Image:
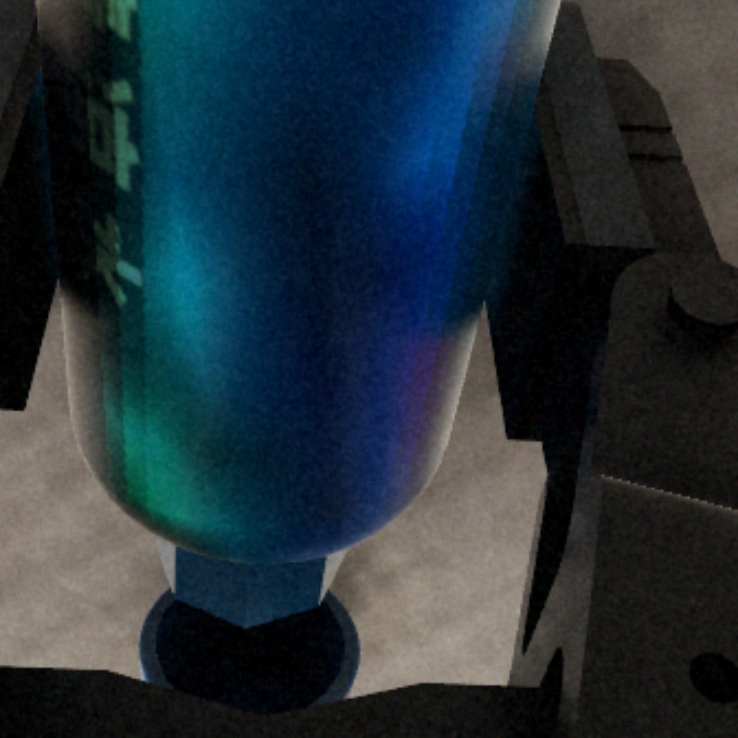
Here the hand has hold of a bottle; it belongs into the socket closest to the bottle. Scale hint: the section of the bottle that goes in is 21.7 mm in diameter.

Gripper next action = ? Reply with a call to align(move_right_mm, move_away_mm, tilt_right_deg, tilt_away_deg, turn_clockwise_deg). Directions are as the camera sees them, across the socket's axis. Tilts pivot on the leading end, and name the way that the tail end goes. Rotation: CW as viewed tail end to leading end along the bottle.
align(1.0, 2.3, 0, 11, 0)
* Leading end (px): [251, 542]
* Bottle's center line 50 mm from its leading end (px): [278, 224]
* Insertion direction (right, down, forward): [-0.10, 0.84, 0.54]
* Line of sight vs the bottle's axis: 35°
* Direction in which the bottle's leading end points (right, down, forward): [-0.10, 0.72, 0.68]
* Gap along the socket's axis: 20.0 mm
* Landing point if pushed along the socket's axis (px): [241, 654]
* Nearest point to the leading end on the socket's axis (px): [260, 529]
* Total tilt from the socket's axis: 11°
